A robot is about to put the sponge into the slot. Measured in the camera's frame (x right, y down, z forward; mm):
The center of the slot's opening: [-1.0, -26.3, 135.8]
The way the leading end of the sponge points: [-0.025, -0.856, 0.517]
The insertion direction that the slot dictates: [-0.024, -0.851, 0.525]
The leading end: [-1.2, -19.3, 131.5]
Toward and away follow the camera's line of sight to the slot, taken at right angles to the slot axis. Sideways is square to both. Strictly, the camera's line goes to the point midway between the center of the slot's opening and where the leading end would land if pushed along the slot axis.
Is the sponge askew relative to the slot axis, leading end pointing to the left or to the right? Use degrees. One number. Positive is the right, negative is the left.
0
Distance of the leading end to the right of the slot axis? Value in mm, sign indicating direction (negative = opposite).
-0.4
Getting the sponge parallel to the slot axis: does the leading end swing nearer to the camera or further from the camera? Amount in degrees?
Further, 1 degree
